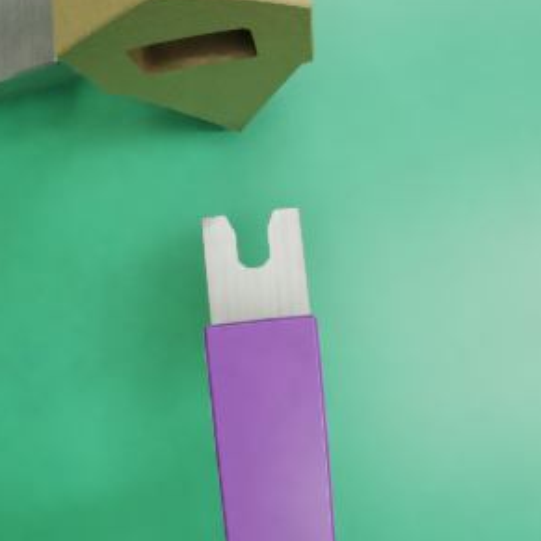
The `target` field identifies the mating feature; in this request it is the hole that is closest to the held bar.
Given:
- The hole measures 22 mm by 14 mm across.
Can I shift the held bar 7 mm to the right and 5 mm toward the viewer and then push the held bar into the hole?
Not yet. That move goes the wrong way. Tilt the held bar's back end 11° away from the viewer, pivoting on its leading end. Roll it 3° anticlockwise, as seen from its back end. Move the held bar 7 mm to the left and 5 mm toward the viewer. Then guide it straight in.

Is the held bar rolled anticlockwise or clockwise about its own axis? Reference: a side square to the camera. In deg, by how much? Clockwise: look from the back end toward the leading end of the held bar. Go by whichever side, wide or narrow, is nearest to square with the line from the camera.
anticlockwise, 3°

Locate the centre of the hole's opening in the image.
(193, 52)

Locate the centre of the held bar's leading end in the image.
(250, 214)

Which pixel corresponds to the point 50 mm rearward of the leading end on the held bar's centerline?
(276, 479)

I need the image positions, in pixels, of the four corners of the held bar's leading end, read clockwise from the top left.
(200, 218), (298, 206), (298, 213), (203, 224)

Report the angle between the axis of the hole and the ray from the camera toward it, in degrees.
65°

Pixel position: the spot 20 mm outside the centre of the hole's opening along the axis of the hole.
(203, 147)

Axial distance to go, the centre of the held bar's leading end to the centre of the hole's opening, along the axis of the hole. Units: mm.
33 mm

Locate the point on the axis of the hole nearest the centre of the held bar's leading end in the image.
(211, 215)

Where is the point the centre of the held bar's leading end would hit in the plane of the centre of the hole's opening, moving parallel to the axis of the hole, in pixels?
(232, 57)
